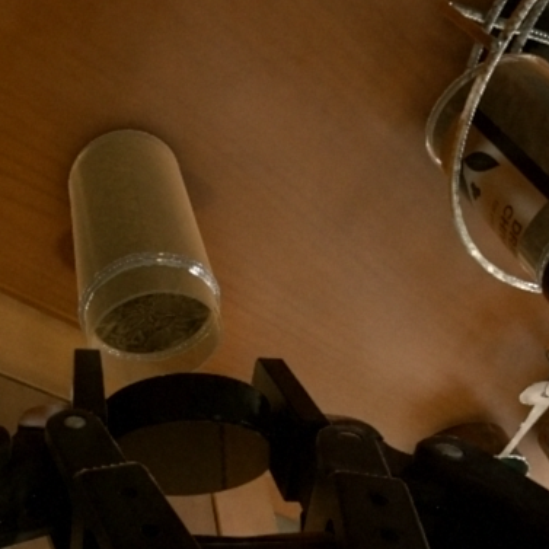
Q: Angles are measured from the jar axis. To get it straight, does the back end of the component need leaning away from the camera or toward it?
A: Toward the camera
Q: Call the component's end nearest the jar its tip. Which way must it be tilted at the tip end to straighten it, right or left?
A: left
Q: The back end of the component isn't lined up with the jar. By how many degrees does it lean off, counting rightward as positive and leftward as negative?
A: -7°
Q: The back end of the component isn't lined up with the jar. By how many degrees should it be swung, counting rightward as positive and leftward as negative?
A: +7°
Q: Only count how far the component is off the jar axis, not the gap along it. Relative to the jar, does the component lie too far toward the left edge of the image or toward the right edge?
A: It lies too far toward the right edge.
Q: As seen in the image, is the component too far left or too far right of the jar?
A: Too far right
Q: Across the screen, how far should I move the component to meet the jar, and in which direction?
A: 2.9 mm to the left
